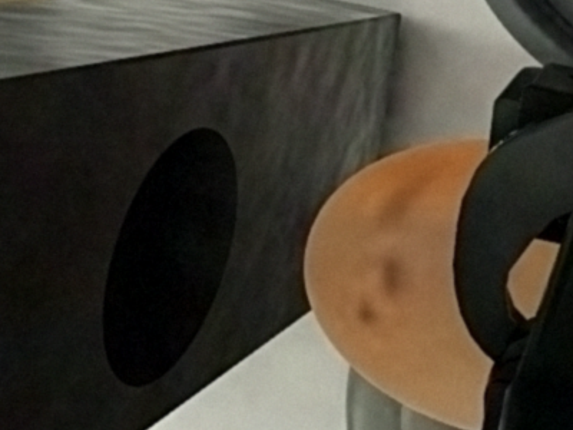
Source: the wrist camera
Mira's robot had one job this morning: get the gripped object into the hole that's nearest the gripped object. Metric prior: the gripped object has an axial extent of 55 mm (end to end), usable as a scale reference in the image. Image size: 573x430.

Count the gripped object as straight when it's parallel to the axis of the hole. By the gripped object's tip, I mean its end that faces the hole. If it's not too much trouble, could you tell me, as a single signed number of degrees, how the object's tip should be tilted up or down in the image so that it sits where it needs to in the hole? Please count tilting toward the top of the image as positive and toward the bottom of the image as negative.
+1.9°

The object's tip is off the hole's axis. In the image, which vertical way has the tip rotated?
Down

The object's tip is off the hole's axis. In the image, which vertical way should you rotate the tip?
Up

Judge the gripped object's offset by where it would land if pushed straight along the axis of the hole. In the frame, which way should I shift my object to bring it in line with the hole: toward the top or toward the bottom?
bottom

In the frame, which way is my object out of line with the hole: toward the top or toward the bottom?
top

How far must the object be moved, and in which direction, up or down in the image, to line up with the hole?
5.6 mm down

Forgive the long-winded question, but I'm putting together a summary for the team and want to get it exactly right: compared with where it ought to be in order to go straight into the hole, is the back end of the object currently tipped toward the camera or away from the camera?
Away
